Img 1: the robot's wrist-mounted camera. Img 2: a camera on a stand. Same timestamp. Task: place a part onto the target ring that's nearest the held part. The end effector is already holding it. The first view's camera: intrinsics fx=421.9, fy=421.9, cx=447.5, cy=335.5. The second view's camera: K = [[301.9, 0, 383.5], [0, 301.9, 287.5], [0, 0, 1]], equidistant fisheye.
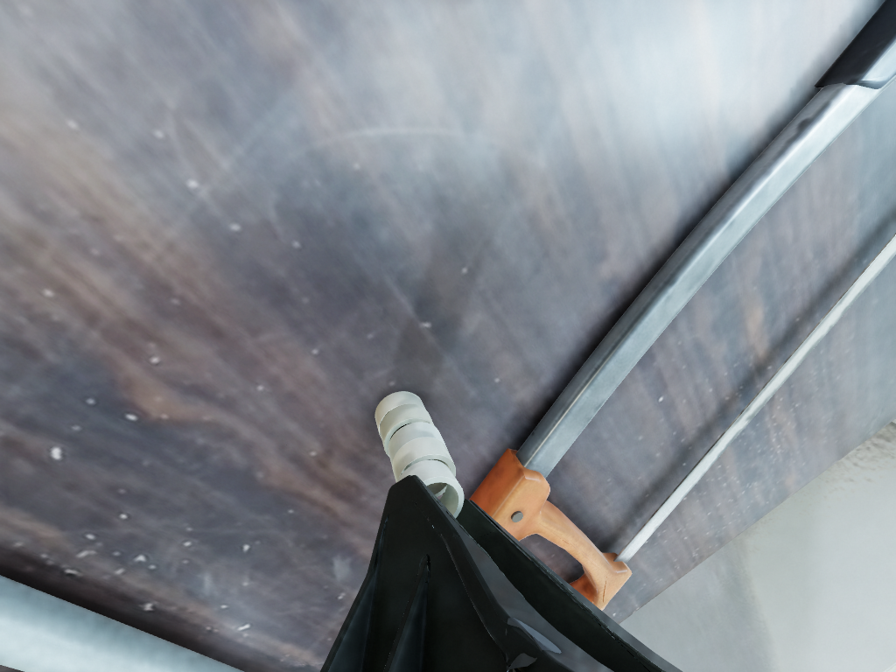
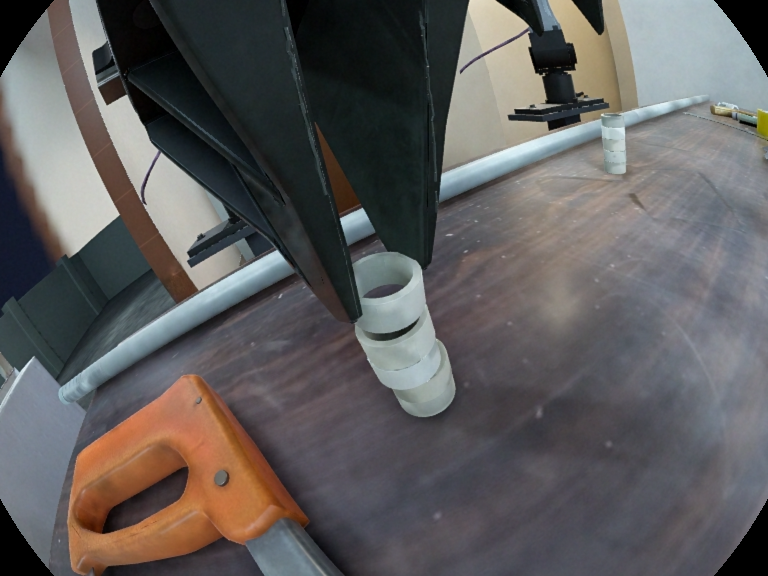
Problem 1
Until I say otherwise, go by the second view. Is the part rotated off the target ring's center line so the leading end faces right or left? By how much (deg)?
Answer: left, 6.2°

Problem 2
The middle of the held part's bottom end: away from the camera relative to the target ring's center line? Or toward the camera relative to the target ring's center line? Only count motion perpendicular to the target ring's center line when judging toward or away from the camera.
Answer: away

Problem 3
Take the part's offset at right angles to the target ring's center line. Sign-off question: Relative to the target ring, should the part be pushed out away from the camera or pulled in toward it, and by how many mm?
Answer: In toward the camera, 2.1 mm

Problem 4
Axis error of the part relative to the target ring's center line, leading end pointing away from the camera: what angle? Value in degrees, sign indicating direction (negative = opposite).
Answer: 7.0

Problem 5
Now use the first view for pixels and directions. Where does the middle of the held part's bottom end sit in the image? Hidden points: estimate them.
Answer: (423, 487)

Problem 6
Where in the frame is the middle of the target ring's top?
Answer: (427, 479)

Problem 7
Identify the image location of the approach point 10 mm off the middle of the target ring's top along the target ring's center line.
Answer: (435, 500)

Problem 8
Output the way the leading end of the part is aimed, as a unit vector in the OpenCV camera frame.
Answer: [-0.36, -0.27, 0.89]

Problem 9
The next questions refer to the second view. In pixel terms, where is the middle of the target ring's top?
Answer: (390, 317)

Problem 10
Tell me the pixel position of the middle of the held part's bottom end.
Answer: (387, 304)

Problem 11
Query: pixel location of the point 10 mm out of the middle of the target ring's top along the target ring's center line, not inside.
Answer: (378, 289)

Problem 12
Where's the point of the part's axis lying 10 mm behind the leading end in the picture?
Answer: (380, 276)

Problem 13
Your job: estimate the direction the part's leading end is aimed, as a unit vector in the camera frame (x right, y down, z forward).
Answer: [0.19, 0.75, 0.63]

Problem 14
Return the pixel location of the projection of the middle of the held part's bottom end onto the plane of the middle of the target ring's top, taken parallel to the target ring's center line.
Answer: (390, 312)

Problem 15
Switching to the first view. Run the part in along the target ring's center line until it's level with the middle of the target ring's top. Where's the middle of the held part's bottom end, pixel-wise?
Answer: (421, 480)

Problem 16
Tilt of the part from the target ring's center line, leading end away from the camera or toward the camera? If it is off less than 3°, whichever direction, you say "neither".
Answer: away

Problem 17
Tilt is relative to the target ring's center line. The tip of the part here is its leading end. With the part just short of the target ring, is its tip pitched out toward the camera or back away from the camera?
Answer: Back away from the camera
